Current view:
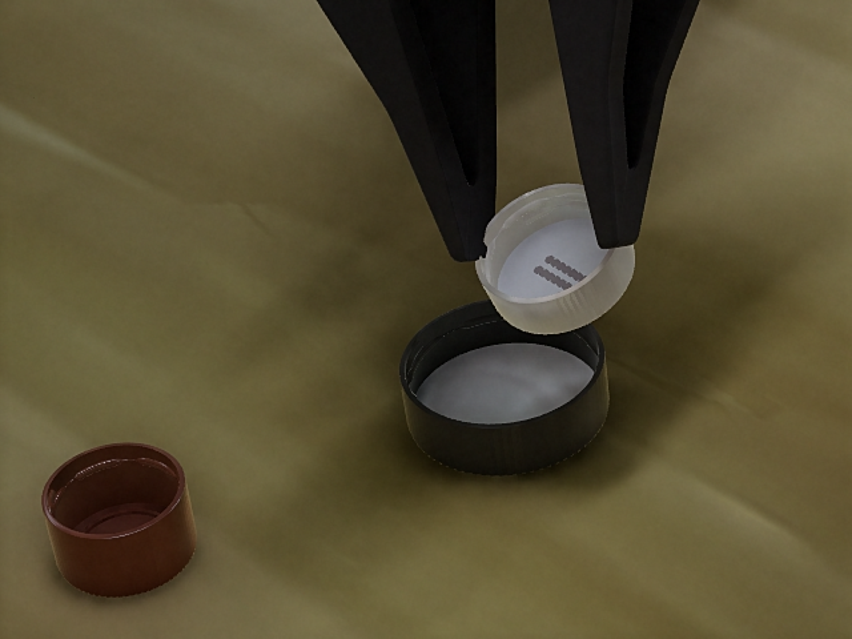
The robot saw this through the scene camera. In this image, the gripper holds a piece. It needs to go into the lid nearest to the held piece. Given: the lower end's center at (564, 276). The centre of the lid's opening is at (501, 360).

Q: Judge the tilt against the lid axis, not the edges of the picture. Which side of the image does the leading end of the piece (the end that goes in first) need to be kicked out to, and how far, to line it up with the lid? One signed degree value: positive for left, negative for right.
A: 14.9°
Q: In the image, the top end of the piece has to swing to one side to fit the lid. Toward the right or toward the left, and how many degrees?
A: Toward the right, 14.9°
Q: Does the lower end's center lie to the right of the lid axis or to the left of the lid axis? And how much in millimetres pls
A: right, 14.9 mm
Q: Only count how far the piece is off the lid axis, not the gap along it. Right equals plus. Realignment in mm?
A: -14.9 mm
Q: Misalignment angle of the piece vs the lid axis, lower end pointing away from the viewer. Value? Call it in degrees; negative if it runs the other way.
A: 10.2
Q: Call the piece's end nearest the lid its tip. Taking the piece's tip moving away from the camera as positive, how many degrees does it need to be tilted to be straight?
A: -10.2°
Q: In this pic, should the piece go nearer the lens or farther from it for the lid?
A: Farther
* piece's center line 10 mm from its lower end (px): (548, 245)
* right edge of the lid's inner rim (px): (599, 348)
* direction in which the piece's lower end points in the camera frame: [0.36, 0.61, 0.71]
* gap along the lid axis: 31.8 mm
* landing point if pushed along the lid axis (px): (578, 398)
